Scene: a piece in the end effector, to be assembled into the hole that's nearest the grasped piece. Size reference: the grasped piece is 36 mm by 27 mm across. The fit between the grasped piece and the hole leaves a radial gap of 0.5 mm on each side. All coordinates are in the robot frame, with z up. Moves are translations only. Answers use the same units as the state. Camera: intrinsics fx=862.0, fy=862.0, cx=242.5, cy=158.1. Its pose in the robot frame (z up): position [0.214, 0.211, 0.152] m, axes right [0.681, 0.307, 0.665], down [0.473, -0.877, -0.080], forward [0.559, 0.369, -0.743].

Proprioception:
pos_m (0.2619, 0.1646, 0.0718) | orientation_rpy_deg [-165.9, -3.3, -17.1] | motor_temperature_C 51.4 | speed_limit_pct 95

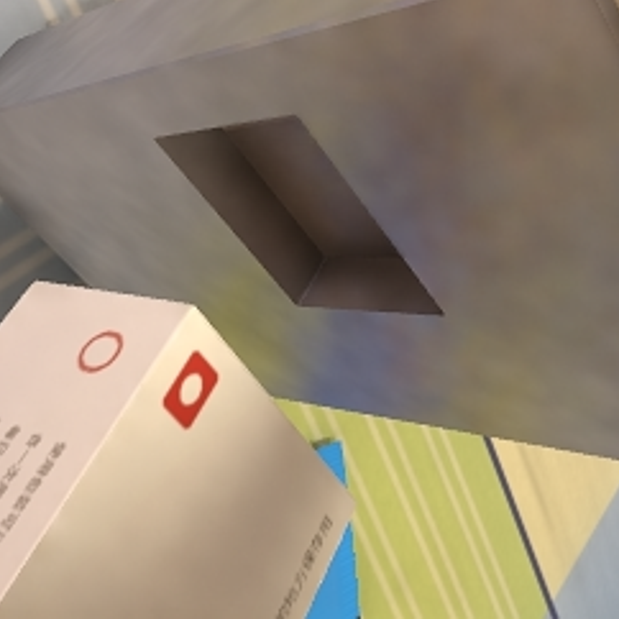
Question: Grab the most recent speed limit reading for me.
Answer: 95%
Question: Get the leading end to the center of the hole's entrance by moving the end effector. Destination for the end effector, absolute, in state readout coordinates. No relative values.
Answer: (0.2727, 0.1905, 0.0676)
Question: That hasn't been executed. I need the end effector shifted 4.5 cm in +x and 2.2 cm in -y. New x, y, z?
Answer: (0.3069, 0.1426, 0.0718)
